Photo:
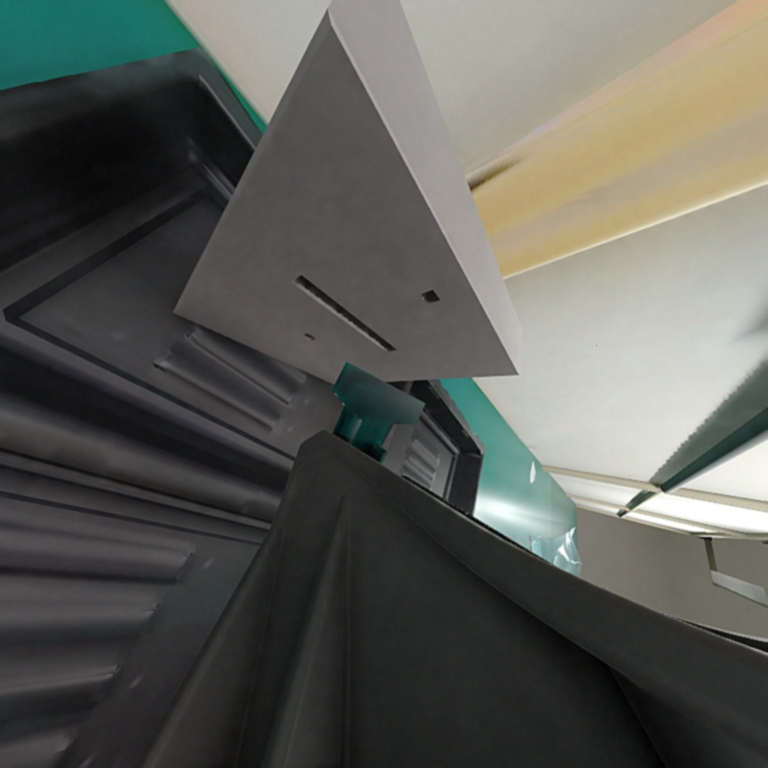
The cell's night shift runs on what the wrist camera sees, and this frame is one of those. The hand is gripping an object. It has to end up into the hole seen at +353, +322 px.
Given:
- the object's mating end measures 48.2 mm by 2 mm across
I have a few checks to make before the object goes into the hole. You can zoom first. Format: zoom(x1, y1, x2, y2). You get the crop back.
zoom(250, 180, 560, 490)
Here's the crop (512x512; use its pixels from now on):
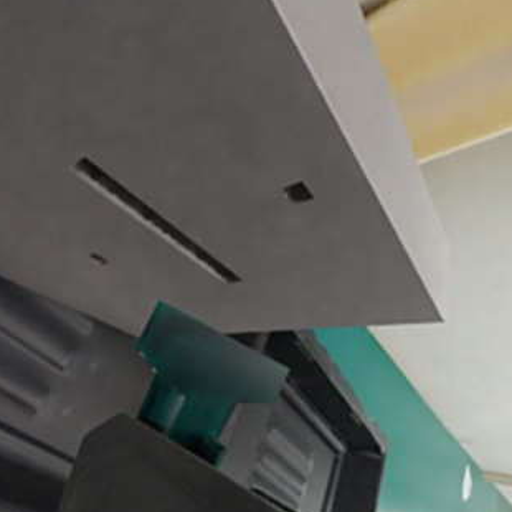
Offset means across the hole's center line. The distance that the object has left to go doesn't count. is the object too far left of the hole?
no
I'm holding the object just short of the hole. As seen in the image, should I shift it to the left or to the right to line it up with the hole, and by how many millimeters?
To the left, 22 mm
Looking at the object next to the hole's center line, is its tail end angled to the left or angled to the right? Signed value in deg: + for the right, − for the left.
-12
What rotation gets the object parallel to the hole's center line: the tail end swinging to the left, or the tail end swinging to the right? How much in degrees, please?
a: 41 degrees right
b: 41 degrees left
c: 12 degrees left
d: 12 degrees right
d
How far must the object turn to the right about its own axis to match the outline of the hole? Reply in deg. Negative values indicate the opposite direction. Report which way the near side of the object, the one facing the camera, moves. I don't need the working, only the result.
6
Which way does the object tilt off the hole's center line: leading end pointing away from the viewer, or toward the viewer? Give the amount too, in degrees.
18 degrees toward
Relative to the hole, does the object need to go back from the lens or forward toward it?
Forward toward the lens, 6 mm.
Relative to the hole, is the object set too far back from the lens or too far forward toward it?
Too far back from the lens, 6 mm.
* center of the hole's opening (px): [171, 234]
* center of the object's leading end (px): [235, 337]
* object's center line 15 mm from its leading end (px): [209, 389]
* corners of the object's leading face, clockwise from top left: [159, 299], [162, 301], [291, 364], [287, 362]
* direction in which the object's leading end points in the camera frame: [0.44, -0.90, -0.01]
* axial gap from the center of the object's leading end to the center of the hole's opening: 20 mm
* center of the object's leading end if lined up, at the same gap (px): [149, 308]
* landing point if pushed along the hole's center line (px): [249, 267]
